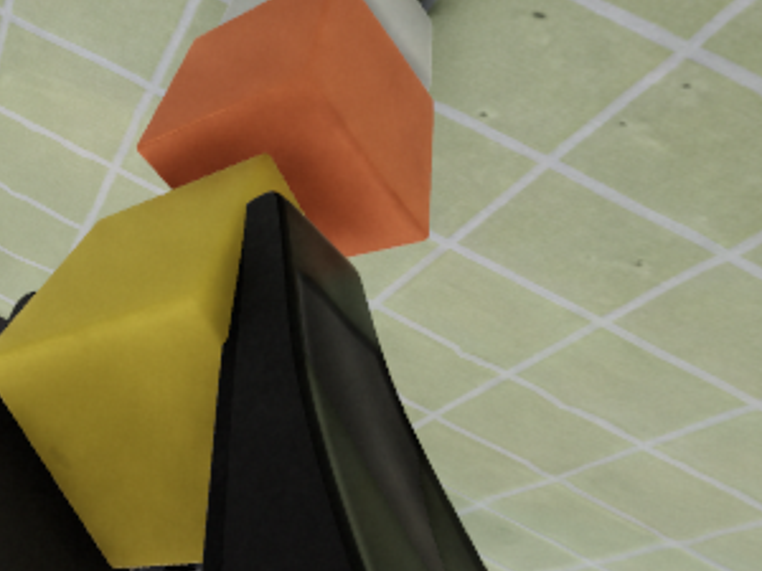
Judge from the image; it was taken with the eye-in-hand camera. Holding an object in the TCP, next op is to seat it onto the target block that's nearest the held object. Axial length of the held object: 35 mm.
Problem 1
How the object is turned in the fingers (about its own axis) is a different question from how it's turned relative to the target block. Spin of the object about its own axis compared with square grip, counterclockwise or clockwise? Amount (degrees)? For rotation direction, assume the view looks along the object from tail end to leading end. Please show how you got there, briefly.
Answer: Across its leading end, its midline runs from (176, 186) to (278, 357)
Square in the fingers, that would run from (172, 188) to (283, 356)
So it's rolled about 3° clockwise
Answer: 3° clockwise
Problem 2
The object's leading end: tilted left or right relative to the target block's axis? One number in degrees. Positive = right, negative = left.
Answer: 4
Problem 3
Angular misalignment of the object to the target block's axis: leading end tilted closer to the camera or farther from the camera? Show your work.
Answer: If it were straight, the object would be seen about 55° from end-on
It's seen about 39° from end-on
Its tail end leans 55 - 39 = 16° closer to the camera, so its leading end points farther from the camera
Answer: Farther
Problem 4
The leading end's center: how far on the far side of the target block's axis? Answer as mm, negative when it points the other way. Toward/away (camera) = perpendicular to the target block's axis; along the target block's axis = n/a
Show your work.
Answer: Leading end at (228, 273), target block at (273, 194)
Gap along the axis ≈ 9.3 mm
Pushed straight on, it lands at (241, 229)
Its miss has a component of 44.1 px farther from the camera
Scale that way ≈ 3.94 px/mm
Offset = 44.1 / 3.94 = 11.2 mm
Answer: 11.2
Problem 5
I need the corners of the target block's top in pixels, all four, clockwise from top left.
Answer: (130, 149), (305, 74), (432, 243), (250, 282)
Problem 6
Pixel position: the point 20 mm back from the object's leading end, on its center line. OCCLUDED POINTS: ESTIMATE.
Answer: (189, 359)
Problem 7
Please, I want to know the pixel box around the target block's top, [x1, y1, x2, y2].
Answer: [130, 74, 432, 282]
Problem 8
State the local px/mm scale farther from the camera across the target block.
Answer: 4.2
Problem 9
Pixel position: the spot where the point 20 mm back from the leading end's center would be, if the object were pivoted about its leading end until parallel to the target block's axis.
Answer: (192, 389)
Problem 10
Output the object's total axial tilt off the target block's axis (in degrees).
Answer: 17
